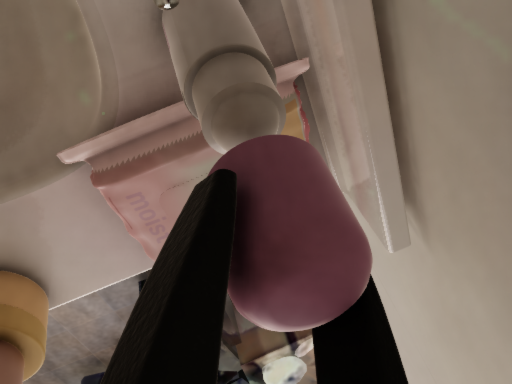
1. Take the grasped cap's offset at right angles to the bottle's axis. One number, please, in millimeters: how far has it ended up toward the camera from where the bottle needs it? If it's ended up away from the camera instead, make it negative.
+3.2 mm
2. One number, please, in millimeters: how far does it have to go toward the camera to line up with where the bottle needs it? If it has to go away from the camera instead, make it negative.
-3.2 mm
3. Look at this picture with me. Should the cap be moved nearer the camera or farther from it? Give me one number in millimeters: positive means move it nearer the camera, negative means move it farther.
-3.2 mm
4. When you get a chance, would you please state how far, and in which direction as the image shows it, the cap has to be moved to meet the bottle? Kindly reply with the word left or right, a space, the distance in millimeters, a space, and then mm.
right 1.6 mm
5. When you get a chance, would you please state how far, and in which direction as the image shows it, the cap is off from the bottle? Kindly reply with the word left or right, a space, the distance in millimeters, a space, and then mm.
left 1.6 mm
